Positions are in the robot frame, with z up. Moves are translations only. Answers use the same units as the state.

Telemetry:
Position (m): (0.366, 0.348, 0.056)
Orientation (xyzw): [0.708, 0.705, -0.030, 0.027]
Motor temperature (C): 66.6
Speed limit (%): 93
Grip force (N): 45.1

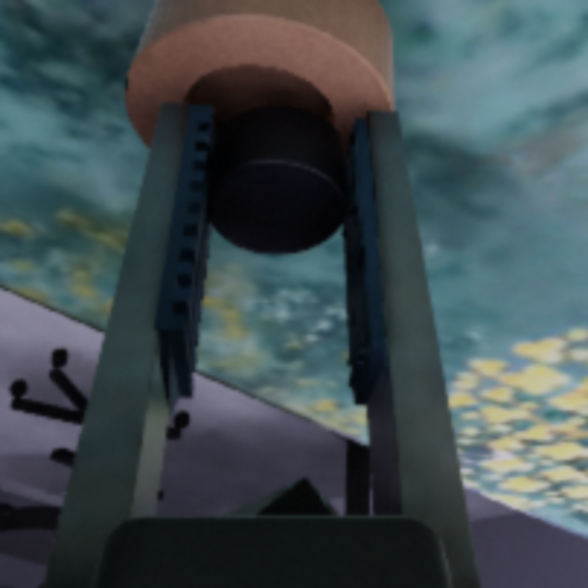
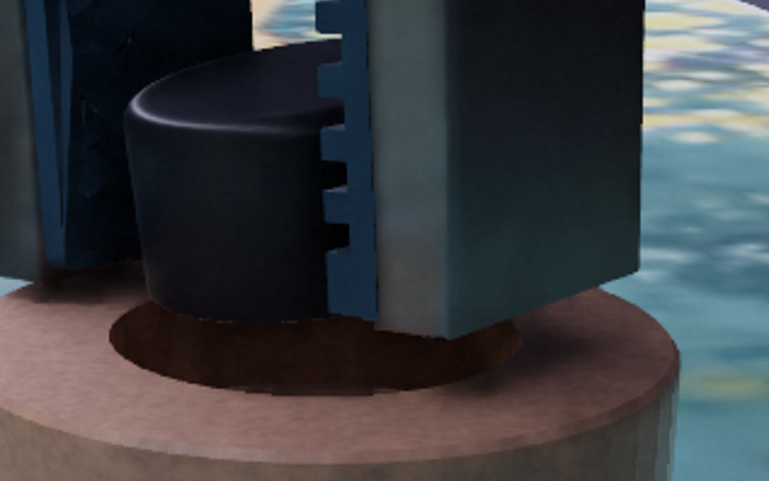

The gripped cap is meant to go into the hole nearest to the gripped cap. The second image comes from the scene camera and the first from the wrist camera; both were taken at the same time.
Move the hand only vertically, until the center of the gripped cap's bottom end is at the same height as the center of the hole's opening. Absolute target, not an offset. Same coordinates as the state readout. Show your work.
Now at (0.366, 0.348, 0.056)
Move by (0.000, 0.000, -0.003)
x: 0.366 + 0.000 = 0.366
y: 0.348 + 0.000 = 0.348
z: 0.056 - 0.003 = 0.053
Final answer: (0.366, 0.348, 0.053)
